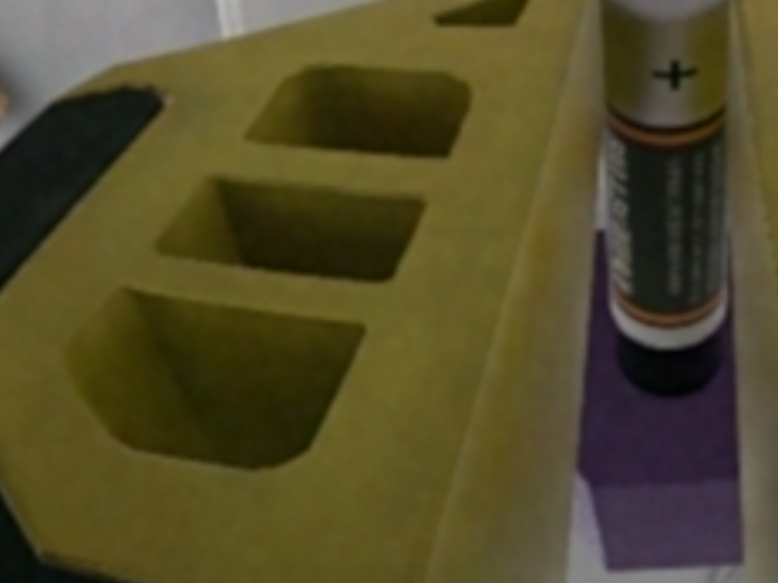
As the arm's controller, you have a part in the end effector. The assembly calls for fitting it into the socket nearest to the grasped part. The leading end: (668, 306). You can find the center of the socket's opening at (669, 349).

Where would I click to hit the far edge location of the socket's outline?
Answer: (669, 301)
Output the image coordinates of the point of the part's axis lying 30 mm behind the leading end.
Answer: (667, 95)
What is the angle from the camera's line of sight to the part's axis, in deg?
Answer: 33 deg
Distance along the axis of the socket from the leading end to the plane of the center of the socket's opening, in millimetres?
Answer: 21.1 mm
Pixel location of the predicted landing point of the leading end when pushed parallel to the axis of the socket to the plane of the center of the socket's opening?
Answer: (668, 378)
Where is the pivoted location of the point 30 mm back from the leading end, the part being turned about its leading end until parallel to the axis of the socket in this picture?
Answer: (668, 154)
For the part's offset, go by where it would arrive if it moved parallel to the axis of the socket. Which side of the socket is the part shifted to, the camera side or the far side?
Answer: The camera side, 3.4 mm.
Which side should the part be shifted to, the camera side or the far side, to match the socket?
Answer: The far side, 3.4 mm.
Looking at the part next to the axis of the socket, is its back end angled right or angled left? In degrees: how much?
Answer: 0 deg
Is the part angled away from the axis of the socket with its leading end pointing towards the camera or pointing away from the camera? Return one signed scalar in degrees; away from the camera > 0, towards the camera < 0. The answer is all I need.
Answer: -11
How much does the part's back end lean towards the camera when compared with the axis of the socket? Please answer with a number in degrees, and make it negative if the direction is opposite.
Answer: -11
